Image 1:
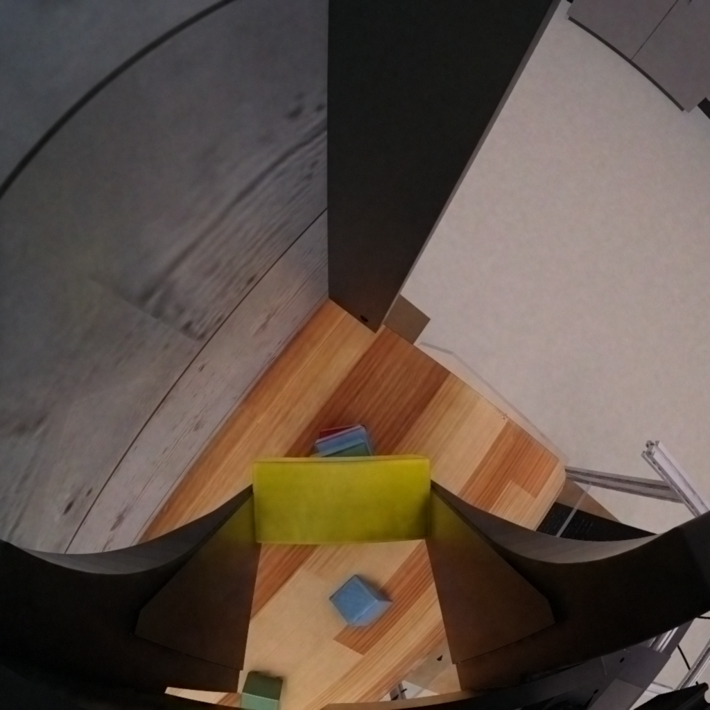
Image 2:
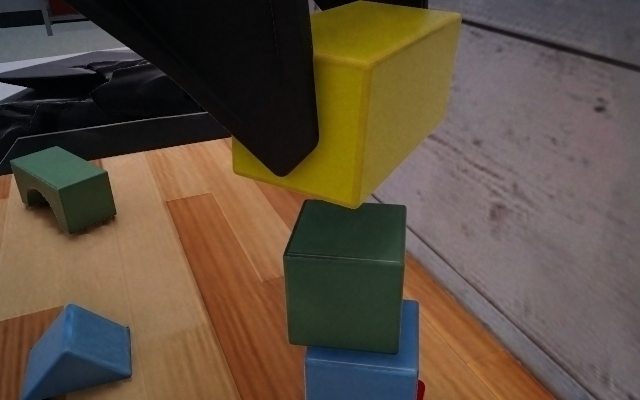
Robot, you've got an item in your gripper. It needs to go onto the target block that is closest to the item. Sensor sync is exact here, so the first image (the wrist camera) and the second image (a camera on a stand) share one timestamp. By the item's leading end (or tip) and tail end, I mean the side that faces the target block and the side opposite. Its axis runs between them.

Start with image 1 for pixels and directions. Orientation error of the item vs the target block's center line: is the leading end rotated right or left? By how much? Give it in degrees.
2 degrees right
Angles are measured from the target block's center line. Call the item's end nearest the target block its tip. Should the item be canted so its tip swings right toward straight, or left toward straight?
Left
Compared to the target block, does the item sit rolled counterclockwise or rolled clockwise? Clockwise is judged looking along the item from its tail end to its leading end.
Clockwise
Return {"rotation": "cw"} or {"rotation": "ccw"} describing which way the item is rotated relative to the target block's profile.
{"rotation": "cw"}
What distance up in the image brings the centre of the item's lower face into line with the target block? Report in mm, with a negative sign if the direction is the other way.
0.5
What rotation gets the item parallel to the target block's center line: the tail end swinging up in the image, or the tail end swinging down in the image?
Down
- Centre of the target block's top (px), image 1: (346, 481)
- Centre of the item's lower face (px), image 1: (342, 491)
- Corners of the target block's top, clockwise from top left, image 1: (306, 462), (365, 441), (386, 497), (328, 518)
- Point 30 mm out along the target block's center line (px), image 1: (349, 494)
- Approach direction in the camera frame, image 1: [-0.06, 0.16, 0.98]
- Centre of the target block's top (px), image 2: (348, 227)
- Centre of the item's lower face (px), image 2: (352, 144)
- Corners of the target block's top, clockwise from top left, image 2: (303, 197), (406, 203), (404, 263), (281, 254)
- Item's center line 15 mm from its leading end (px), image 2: (358, 83)
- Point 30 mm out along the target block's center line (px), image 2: (349, 115)
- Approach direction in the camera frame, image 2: [0.02, 0.88, 0.48]
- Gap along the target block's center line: 21.8 mm
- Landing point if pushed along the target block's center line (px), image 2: (351, 221)
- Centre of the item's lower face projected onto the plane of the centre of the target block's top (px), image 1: (340, 482)
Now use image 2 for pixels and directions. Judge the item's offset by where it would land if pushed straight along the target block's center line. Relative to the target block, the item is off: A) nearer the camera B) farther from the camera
B
